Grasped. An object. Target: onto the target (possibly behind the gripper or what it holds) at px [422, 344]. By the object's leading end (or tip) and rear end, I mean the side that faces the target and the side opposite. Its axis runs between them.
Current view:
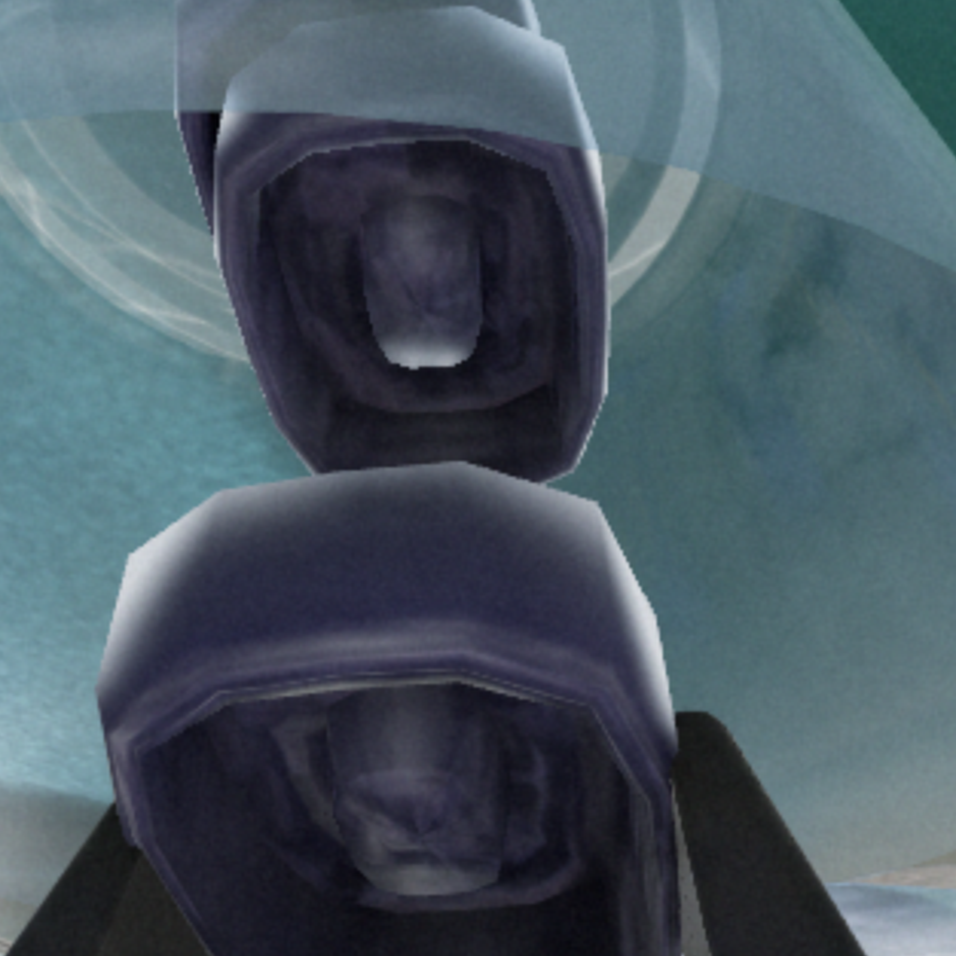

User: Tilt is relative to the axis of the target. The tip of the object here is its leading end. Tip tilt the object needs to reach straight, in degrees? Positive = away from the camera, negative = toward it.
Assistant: -9°

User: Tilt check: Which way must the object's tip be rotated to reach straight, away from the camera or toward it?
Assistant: The tip must be rotated 9° toward the camera.
